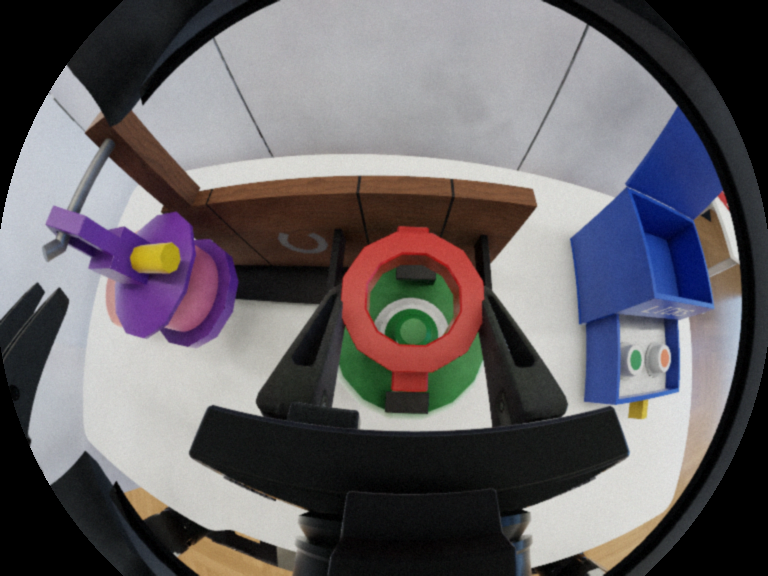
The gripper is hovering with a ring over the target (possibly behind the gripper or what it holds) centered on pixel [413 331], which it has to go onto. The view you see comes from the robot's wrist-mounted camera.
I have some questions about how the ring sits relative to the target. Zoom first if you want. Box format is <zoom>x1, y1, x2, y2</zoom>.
<zoom>280, 230, 500, 450</zoom>
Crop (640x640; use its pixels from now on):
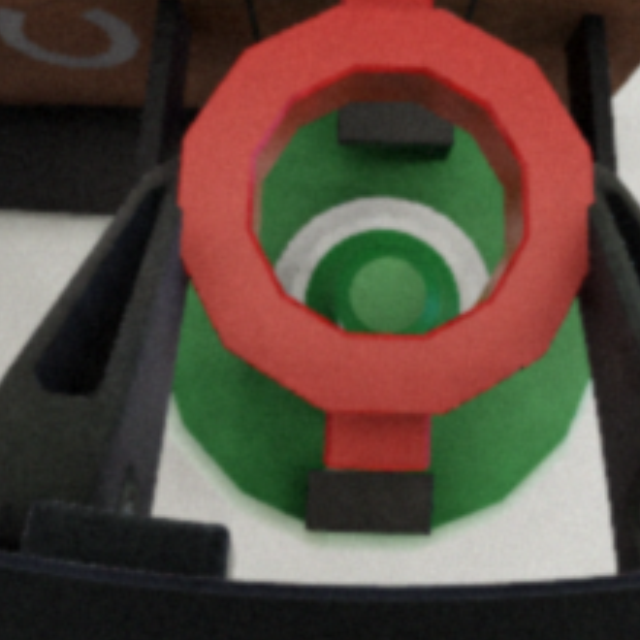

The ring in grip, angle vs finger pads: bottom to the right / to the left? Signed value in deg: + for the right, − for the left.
-1

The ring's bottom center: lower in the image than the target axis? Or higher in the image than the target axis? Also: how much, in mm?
10.1 mm higher

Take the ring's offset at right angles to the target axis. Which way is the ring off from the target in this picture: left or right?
left

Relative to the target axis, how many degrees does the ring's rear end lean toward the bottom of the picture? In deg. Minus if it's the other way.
0
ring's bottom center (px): [383, 217]
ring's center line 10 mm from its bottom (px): [388, 202]
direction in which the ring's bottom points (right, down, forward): [0.03, 0.28, 0.96]

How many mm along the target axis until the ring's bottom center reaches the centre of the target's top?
Unclear from nearly end-on: about 10 to 26 mm. A look from the side would settle it.
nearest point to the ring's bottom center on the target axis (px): [396, 279]
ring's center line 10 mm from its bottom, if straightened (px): [387, 202]
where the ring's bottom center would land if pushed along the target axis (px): [377, 240]
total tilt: 1°
